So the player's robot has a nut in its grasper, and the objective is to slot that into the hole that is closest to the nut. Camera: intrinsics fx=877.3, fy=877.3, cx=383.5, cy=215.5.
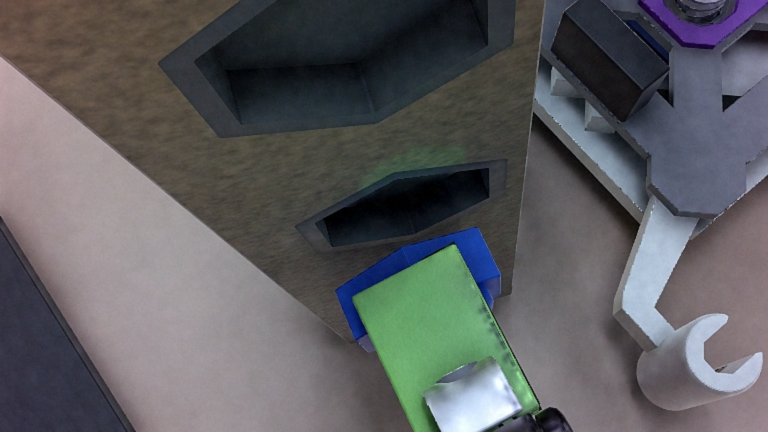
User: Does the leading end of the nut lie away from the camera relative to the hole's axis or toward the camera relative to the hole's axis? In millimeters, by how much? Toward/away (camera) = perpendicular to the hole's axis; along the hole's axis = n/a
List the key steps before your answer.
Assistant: Leading end at x=410, y=268, hole at x=406, y=209
Gap along the axis ≈ 12.0 mm
Pushed straight in, it lands at x=395, y=220
Its miss has a component of 6.6 px away from the camera
Scale that way ≈ 1.25 px/mm
Offset = 6.6 / 1.25 = 5.3 mm
So: Away, 5.3 mm
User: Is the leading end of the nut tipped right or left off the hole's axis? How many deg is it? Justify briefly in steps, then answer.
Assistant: Leading end at x=410, y=268
10 mm back along its center line: x=428, y=307
If it were straight, that would be at x=423, y=309
The difference has a component of 5.2 px right
At about 4.47 px/mm, that's 5.2 / 4.47 = 1.2 mm
Its rear end leans asin(1.2 / 10) = 7° that way, so its leading end points left
So: Left, 7°
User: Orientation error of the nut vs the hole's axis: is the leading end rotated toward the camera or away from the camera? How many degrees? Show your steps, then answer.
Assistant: If it were straight, the nut would be seen about 77° from end-on
It's seen about 76° from end-on
Its rear end leans 77 - 76 = 1° toward the camera, so its leading end points away from the camera
So: Away, 1°
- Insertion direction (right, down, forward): [-0.28, -0.92, 0.29]
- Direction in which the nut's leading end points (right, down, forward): [-0.39, -0.87, 0.31]
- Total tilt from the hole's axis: 7°
